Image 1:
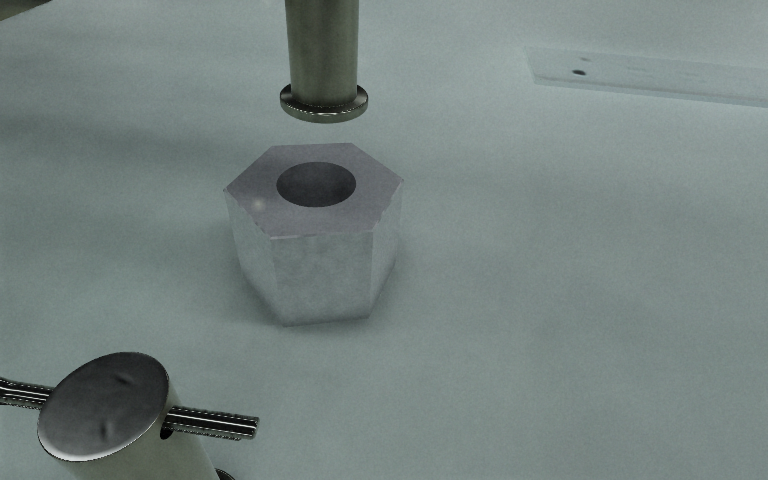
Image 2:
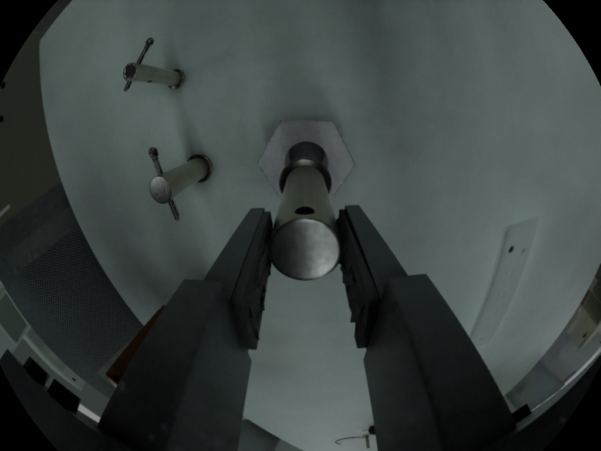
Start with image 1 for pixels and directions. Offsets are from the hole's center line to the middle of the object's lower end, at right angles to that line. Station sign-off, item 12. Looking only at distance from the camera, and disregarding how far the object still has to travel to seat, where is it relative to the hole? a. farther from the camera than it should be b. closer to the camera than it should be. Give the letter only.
b
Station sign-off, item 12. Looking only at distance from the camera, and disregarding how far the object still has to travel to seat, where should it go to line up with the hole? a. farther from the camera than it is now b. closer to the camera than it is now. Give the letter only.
a
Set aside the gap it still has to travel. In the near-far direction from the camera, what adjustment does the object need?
Move it farther from the camera.
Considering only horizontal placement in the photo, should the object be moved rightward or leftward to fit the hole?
It should be moved leftward.
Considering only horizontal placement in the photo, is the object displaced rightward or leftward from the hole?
It's displaced rightward.
